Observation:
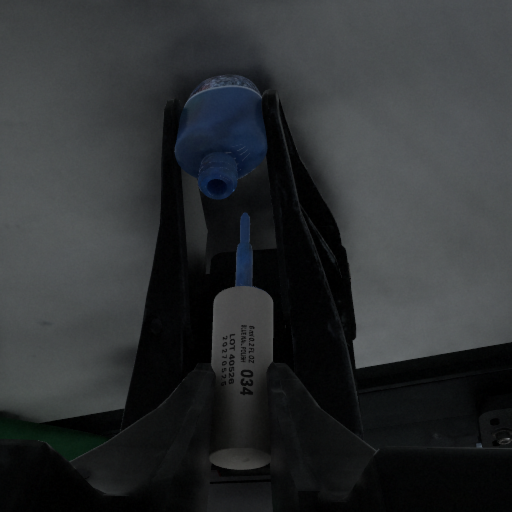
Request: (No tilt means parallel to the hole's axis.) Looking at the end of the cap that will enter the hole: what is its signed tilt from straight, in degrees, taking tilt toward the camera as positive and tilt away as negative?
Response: 4°
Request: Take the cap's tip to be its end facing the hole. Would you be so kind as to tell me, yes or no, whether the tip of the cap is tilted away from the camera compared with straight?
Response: No
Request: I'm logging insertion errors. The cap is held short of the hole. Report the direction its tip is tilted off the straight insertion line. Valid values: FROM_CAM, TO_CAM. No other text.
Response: TO_CAM
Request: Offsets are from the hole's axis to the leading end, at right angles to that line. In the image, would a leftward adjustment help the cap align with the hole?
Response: Yes
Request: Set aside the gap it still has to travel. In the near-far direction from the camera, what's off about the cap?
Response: It's too far from the camera.
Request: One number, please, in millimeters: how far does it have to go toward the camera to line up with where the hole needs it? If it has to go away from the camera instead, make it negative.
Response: +5.5 mm
